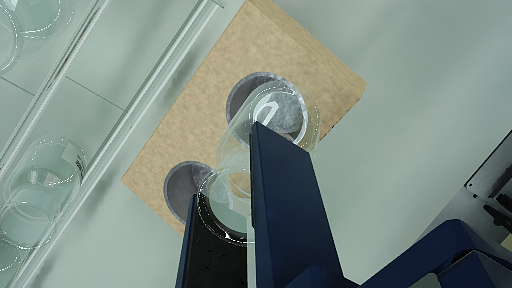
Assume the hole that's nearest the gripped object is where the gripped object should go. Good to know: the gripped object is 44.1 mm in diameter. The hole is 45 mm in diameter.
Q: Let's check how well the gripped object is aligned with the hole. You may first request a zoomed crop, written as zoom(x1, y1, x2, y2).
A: zoom(140, 20, 380, 260)
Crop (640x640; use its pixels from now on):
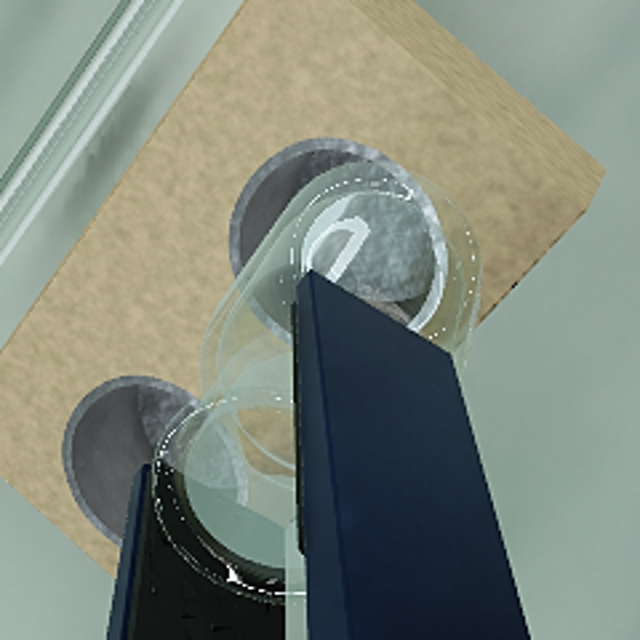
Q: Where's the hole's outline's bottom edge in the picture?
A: (333, 350)
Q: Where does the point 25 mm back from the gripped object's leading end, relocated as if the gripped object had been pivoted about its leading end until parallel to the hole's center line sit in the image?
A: (341, 297)
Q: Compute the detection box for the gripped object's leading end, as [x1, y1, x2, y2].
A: [275, 159, 482, 355]
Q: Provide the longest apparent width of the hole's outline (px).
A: 206
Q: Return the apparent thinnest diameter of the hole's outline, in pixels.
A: 187
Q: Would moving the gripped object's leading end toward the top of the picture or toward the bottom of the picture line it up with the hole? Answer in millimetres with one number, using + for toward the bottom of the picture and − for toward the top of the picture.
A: 2.7
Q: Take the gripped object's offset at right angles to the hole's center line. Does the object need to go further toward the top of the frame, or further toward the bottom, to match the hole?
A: Further toward the bottom
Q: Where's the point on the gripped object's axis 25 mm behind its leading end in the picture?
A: (354, 312)
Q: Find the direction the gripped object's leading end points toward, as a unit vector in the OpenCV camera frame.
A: [0.22, -0.43, 0.88]
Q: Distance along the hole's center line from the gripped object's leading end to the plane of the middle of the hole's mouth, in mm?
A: 13.6 mm
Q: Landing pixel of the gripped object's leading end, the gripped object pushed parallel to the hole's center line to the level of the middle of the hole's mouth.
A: (393, 245)
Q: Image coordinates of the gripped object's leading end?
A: (376, 262)
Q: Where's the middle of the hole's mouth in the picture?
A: (334, 252)
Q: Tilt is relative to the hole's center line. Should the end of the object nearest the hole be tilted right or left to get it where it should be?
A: right
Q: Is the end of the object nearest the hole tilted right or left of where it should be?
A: left
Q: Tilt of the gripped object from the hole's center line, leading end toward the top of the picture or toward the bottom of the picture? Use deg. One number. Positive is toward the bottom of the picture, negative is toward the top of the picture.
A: -7
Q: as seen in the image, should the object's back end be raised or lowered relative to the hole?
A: it should be raised.
